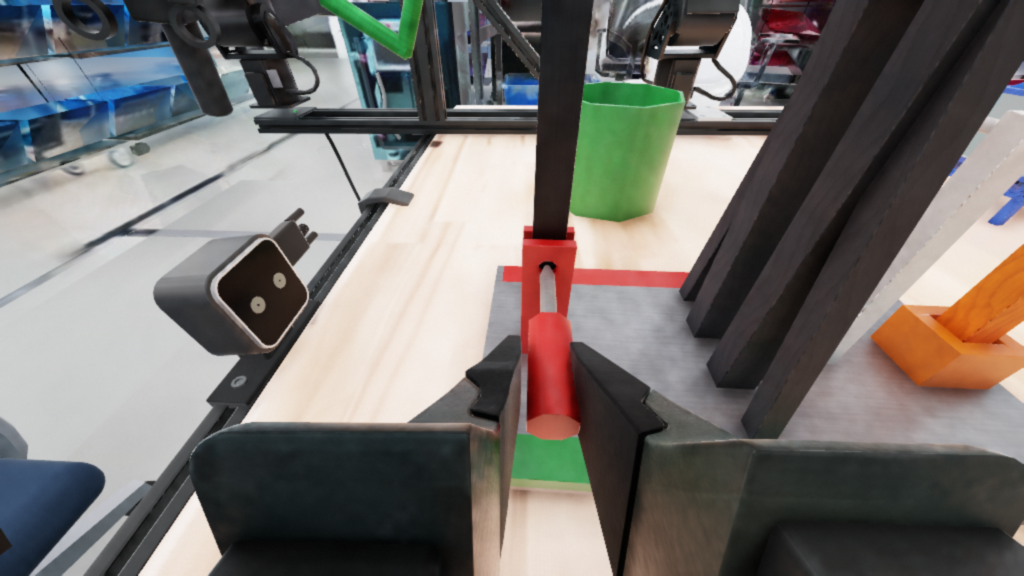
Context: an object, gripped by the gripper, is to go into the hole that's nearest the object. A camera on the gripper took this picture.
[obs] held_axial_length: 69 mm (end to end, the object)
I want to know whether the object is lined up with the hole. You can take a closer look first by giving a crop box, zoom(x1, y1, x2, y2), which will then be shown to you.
zoom(500, 240, 600, 340)
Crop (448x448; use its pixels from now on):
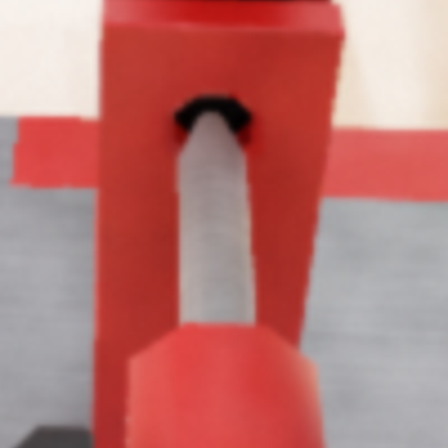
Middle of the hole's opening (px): (213, 133)
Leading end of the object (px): (210, 121)
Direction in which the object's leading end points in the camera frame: [0.05, -0.66, 0.75]
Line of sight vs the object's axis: 38 deg
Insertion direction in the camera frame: [0.06, -0.65, 0.76]
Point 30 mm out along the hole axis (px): (219, 361)
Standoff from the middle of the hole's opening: 2 mm
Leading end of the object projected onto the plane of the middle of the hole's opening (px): (210, 111)

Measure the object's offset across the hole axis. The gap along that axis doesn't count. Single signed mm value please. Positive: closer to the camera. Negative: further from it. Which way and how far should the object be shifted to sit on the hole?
-3

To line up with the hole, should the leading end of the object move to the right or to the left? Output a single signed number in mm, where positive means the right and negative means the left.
0
